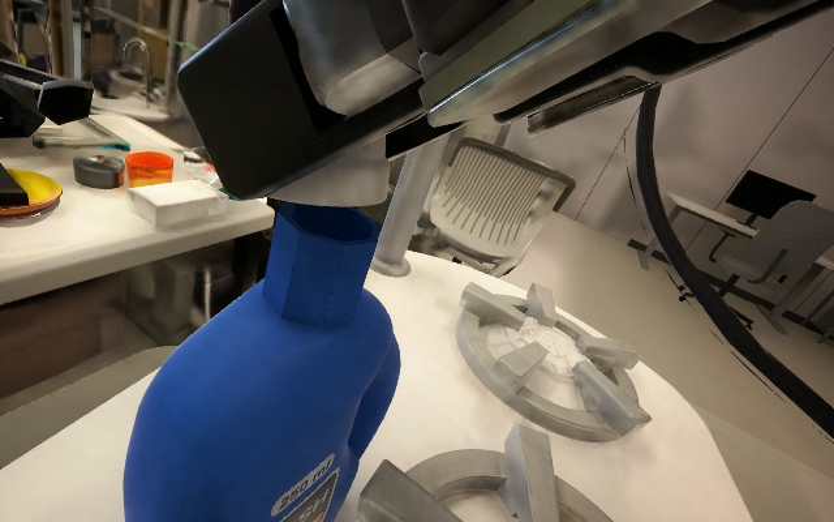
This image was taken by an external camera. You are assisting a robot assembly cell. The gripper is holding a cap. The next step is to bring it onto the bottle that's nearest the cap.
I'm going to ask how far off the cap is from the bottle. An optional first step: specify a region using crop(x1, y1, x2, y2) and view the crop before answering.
crop(200, 40, 460, 300)
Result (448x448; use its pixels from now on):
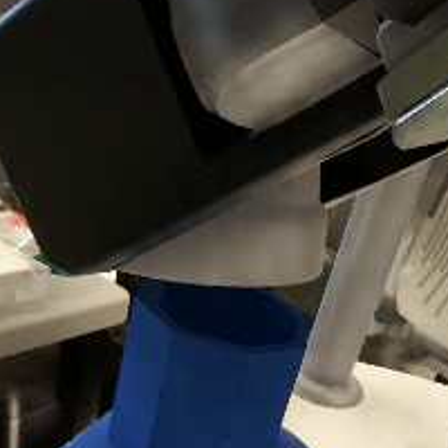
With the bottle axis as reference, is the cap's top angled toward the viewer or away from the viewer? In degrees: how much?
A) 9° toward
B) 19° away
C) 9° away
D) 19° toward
C
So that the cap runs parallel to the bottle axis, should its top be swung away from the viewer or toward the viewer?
toward
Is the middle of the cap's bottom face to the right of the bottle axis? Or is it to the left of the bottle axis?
left
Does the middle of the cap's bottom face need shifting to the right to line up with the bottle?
yes
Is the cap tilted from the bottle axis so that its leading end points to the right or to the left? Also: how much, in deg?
right, 11°
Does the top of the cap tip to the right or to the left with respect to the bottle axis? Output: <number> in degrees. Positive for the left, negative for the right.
11
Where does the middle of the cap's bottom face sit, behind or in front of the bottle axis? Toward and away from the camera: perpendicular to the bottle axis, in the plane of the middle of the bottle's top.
behind
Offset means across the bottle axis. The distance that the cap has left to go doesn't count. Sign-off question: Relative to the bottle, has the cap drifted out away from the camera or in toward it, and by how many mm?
Out away from the camera, 3.6 mm
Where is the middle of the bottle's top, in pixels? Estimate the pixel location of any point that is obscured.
[229, 309]
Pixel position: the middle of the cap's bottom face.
[210, 262]
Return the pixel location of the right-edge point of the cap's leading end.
[321, 272]
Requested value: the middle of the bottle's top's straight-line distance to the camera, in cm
7.8 cm
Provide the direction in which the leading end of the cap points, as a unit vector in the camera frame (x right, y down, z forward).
[-0.12, 0.94, 0.32]
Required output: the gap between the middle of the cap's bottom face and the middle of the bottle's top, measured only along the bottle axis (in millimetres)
3.4 mm
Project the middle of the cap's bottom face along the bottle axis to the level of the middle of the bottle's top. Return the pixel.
[204, 289]
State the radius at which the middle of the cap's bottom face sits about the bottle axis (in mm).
4.8 mm
